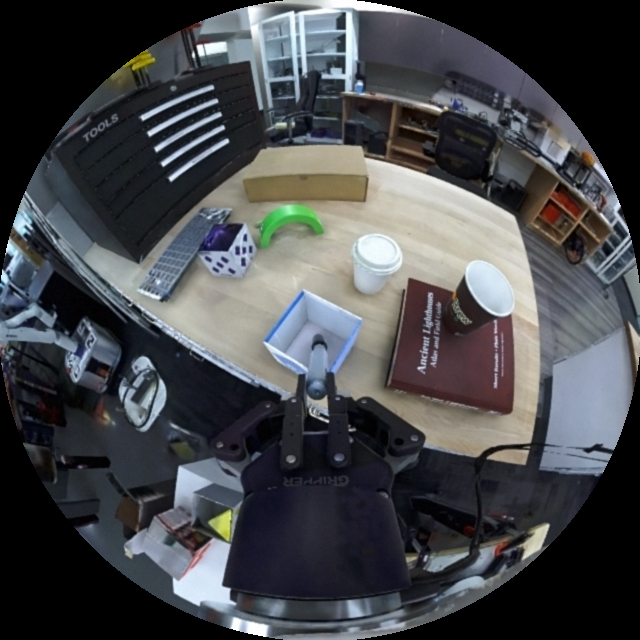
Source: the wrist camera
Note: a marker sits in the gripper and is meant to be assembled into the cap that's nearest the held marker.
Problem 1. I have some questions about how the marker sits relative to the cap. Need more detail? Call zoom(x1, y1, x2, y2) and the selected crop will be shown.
zoom(260, 320, 360, 420)
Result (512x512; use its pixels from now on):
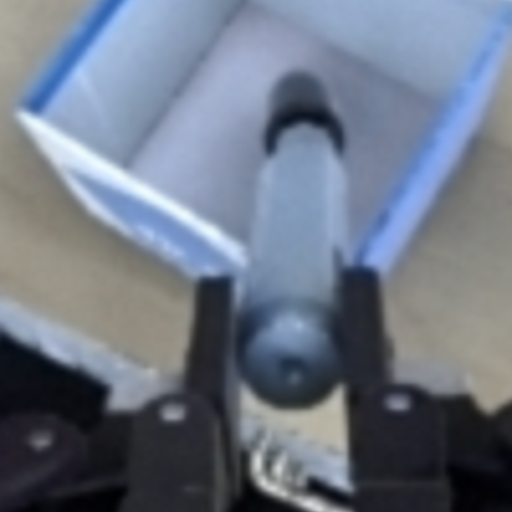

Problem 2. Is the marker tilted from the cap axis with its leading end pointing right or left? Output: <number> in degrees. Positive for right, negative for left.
3.3

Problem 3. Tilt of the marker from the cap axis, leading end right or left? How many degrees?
right, 3.3°
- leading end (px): (304, 151)
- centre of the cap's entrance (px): (304, 141)
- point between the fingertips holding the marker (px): (293, 320)
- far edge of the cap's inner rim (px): (307, 171)
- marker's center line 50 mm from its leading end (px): (299, 222)
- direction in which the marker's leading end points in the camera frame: [0.02, -0.19, 0.98]

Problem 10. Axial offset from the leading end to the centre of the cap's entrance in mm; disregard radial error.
Hard to tell at this size: probably 0 to 30 mm. A closer look would help.
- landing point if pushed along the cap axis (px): (303, 140)
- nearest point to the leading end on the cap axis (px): (305, 151)
